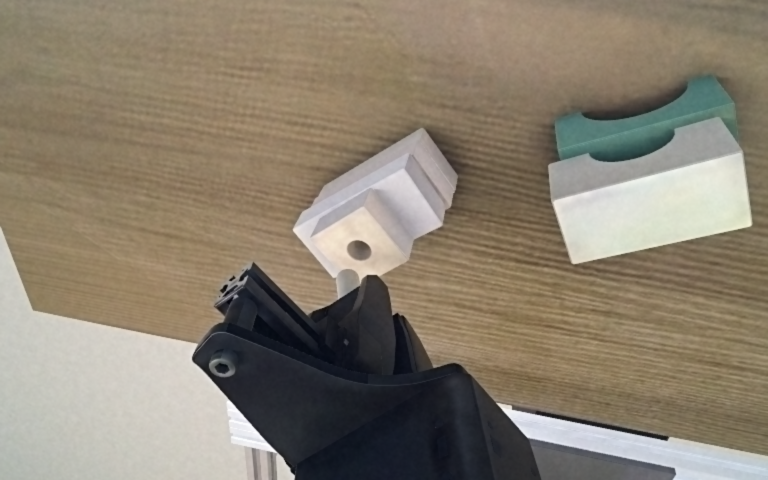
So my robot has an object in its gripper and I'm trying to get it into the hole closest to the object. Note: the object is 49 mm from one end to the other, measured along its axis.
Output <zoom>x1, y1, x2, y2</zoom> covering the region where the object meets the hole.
<zoom>300, 220, 400, 320</zoom>
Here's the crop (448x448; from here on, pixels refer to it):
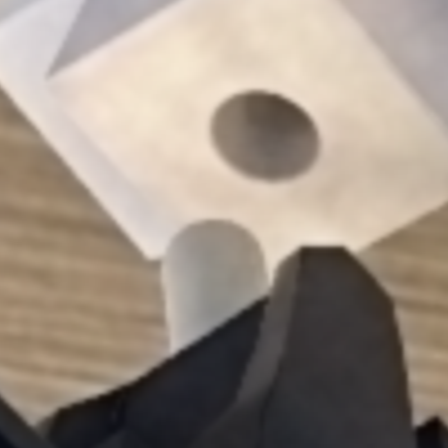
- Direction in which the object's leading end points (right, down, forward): [-0.13, -0.38, 0.91]
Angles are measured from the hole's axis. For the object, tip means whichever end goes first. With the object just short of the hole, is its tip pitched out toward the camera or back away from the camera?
Back away from the camera
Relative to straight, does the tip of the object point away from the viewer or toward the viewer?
away
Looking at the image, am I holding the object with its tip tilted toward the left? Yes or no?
Yes
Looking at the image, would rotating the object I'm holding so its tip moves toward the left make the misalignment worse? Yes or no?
Yes
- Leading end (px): [213, 265]
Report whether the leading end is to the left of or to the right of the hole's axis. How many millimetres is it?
0.3 mm left
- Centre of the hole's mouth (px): [264, 138]
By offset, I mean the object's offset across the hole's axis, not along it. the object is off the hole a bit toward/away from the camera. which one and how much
away, 2.1 mm
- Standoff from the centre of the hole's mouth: 16.0 mm
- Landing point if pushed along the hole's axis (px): [255, 153]
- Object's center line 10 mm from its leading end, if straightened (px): [184, 341]
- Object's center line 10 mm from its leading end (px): [222, 320]
